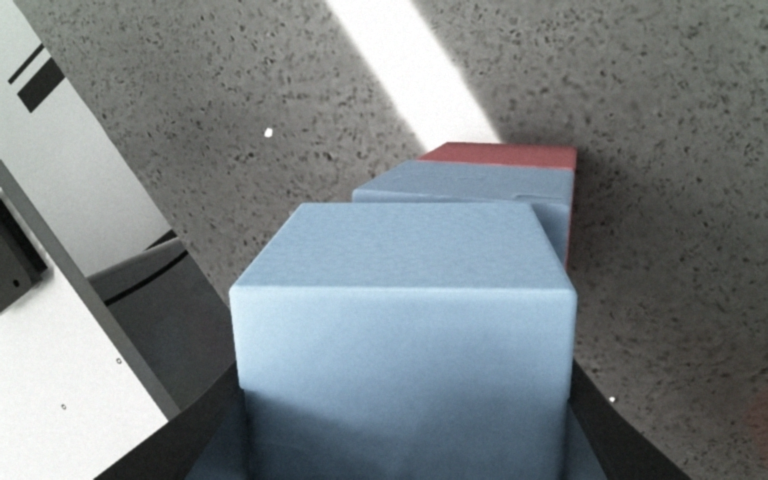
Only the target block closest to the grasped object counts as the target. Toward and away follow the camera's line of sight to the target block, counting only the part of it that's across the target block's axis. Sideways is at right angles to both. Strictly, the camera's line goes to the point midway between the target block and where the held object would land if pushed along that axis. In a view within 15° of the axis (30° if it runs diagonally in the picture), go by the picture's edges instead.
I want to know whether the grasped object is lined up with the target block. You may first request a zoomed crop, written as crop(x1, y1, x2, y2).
crop(130, 20, 570, 460)
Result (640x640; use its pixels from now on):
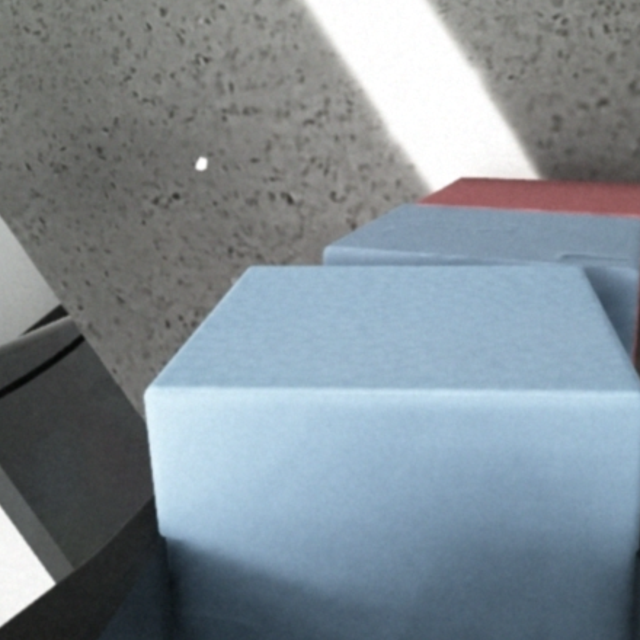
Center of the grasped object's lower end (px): (414, 420)
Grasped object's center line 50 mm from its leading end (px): (396, 591)
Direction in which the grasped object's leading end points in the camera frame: [0.09, -0.31, 0.95]
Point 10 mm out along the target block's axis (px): (455, 425)
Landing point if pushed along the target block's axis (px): (428, 399)
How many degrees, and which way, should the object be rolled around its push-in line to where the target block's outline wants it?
1.8° clockwise.
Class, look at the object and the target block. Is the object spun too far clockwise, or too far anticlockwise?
anticlockwise
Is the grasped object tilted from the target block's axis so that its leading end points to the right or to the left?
Left
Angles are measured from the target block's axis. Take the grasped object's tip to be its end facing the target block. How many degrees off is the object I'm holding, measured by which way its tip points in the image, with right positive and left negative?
-11.7°
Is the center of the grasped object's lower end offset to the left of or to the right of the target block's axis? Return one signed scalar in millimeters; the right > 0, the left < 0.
-7
